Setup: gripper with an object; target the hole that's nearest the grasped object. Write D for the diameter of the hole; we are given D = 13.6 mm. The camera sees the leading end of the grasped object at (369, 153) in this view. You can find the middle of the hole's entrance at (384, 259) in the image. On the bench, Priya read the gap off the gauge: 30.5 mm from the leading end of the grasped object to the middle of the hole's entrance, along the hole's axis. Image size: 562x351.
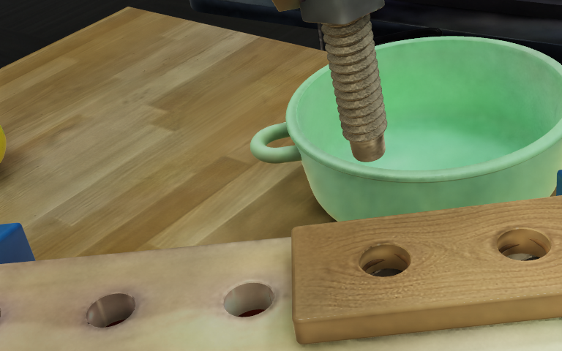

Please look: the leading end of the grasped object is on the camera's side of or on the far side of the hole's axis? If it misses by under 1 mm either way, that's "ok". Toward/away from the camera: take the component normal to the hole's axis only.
Far side
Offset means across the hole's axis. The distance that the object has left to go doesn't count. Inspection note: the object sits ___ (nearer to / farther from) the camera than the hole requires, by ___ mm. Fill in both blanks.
Farther from, 5.2 mm
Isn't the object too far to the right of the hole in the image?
No
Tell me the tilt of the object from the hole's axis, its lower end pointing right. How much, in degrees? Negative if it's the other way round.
3
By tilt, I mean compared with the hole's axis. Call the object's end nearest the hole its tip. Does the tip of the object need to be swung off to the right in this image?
No.
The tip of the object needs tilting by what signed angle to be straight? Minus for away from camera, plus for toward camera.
+4°
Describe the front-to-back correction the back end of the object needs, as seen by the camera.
Leaning away from the camera
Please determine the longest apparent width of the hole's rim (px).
51
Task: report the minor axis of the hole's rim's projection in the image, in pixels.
32
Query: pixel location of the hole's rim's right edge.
(410, 257)
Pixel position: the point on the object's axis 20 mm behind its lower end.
(357, 86)
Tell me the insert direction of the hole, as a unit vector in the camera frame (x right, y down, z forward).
[0.15, 0.83, 0.54]
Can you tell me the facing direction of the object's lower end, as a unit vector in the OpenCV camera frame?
[0.21, 0.78, 0.59]
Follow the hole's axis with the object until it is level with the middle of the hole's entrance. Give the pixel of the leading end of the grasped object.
(379, 247)
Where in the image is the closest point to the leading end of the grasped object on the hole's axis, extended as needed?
(374, 164)
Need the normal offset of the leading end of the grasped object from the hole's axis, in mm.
5.4
